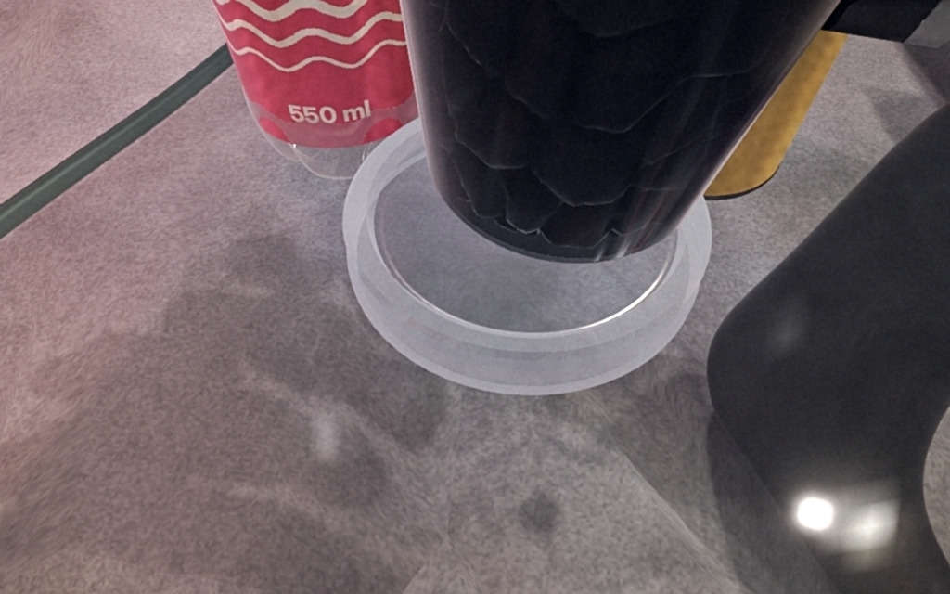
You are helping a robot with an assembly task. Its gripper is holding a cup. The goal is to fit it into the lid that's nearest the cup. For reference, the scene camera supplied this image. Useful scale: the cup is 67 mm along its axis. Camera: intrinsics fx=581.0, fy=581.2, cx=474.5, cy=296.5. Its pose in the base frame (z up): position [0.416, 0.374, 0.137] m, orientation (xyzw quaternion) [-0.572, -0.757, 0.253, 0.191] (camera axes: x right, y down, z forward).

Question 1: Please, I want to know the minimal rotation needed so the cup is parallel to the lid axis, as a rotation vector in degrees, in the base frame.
[3, -2, 0]
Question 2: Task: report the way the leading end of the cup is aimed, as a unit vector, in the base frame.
[-0.04, -0.06, -1.00]
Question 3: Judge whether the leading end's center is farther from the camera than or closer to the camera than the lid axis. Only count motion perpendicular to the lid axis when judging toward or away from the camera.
Farther
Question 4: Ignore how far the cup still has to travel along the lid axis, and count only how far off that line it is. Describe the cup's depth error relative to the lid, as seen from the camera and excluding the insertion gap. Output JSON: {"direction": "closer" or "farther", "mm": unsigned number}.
{"direction": "farther", "mm": 7.8}
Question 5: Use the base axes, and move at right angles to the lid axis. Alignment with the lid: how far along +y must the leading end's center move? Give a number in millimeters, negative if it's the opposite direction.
-4.7
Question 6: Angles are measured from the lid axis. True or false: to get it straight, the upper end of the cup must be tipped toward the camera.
False
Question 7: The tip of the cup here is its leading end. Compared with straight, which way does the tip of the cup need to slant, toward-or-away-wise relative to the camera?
Toward the camera
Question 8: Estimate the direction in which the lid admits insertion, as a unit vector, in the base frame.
[0.00, 0.00, -1.00]
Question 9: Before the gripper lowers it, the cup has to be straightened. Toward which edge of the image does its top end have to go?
Left
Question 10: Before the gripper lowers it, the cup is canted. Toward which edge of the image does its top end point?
Right
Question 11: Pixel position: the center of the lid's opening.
[525, 200]
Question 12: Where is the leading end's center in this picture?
[560, 161]
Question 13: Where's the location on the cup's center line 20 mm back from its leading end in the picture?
[581, 68]
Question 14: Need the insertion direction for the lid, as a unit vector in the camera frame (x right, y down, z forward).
[0.00, 0.60, 0.80]
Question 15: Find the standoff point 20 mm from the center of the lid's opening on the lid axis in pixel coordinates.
[534, 109]
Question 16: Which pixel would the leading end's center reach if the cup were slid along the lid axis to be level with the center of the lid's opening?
[558, 176]
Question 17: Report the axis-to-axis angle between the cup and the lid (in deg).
4
